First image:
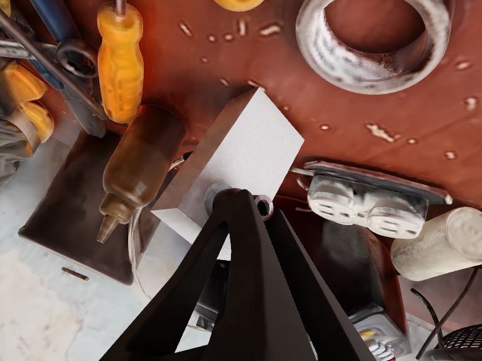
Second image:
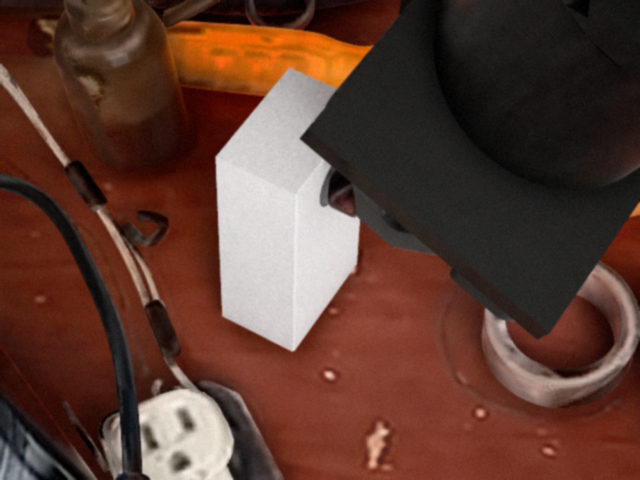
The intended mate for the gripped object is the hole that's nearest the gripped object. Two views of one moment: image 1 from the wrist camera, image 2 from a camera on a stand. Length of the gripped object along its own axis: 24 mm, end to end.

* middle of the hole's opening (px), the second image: (336, 176)
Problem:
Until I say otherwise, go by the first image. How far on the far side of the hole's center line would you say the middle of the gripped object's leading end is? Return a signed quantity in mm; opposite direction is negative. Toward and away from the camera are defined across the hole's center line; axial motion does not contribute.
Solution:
0.3
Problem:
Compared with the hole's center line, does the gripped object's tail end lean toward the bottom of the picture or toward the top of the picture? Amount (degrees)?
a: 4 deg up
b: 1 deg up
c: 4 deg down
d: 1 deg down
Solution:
c
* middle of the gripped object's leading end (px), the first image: (226, 207)
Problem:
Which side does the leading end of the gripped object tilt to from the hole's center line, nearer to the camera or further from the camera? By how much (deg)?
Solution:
nearer, 1 deg
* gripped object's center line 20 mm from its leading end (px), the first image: (256, 208)
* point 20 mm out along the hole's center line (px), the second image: (400, 205)
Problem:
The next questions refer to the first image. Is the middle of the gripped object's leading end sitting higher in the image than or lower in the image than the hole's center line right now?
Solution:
lower
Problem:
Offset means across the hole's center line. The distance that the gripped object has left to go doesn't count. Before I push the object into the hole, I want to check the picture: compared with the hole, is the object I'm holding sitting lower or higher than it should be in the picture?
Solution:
lower
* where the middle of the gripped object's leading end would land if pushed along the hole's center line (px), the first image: (223, 207)
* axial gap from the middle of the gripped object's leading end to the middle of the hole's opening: 1.7 mm
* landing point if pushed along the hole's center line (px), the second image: (334, 177)
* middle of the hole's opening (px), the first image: (222, 204)
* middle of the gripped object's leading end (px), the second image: (340, 179)
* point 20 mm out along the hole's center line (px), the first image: (252, 201)
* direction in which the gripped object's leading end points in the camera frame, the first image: [-0.62, 0.04, 0.79]
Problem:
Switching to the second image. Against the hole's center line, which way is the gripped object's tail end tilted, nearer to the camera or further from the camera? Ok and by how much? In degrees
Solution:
nearer, 4 deg
